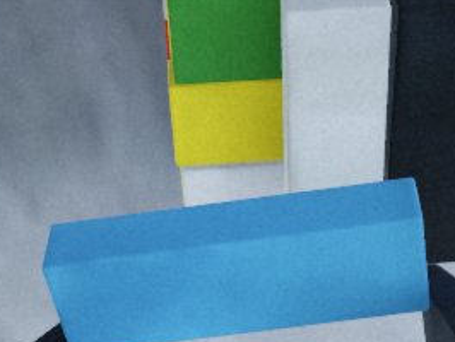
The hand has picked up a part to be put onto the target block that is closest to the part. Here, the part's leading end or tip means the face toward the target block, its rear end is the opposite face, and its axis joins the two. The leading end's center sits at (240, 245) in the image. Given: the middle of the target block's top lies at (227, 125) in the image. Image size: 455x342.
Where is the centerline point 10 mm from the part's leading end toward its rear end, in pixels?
(240, 289)

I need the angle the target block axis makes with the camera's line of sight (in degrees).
32°

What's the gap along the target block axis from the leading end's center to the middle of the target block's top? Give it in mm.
39.1 mm

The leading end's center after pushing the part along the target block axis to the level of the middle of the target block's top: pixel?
(227, 102)

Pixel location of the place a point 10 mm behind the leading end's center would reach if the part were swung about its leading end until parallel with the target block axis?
(244, 290)

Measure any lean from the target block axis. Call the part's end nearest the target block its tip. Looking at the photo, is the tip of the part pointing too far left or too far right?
It's pointing too far right.

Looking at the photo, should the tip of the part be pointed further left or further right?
It should be pointed further left.

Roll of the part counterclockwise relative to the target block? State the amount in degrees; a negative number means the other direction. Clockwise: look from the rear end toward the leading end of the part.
6

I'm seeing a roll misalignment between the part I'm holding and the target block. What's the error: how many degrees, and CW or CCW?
6° CCW

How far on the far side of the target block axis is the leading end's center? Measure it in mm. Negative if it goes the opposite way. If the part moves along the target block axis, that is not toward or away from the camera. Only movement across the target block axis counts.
-4.5

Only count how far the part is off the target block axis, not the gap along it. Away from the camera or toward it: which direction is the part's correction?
Away from the camera.

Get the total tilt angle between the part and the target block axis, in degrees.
3°
